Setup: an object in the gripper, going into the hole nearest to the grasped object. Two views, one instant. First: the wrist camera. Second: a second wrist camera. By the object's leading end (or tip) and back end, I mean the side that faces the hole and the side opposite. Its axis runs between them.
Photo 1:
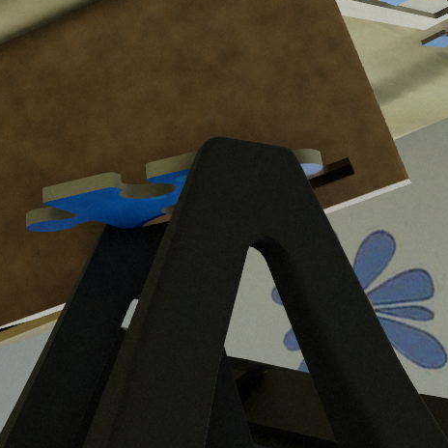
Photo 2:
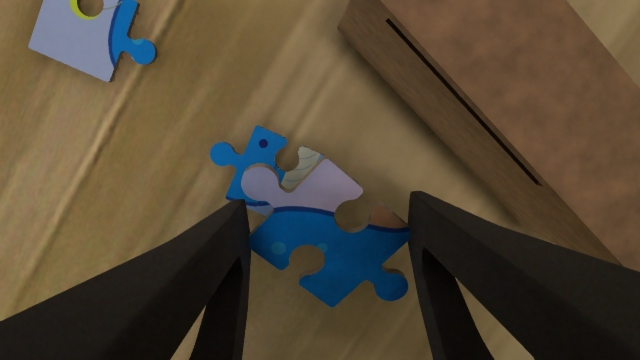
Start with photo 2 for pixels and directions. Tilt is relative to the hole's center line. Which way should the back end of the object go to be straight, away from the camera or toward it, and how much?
Toward the camera, 10 degrees.
